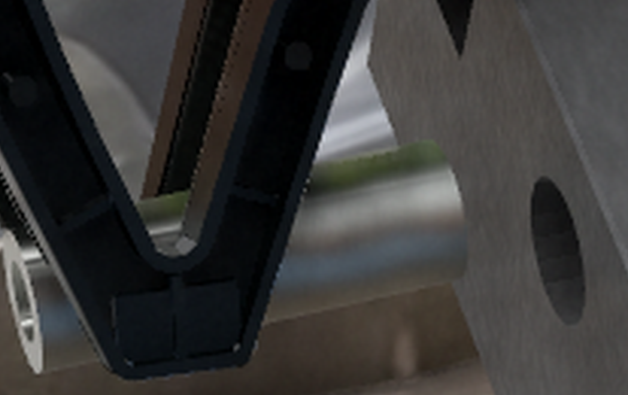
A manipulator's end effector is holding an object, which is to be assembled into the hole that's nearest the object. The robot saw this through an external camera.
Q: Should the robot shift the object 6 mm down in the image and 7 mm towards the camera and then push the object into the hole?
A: Yes. It's already straight, so go ahead.
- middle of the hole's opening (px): (557, 251)
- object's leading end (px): (443, 209)
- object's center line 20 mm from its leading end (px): (245, 252)
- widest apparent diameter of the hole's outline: 152 px
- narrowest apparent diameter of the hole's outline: 45 px
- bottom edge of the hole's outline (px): (573, 327)
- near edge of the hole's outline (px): (580, 247)
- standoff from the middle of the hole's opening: 8 mm
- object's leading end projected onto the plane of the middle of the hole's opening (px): (521, 193)
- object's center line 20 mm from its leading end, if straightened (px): (245, 250)
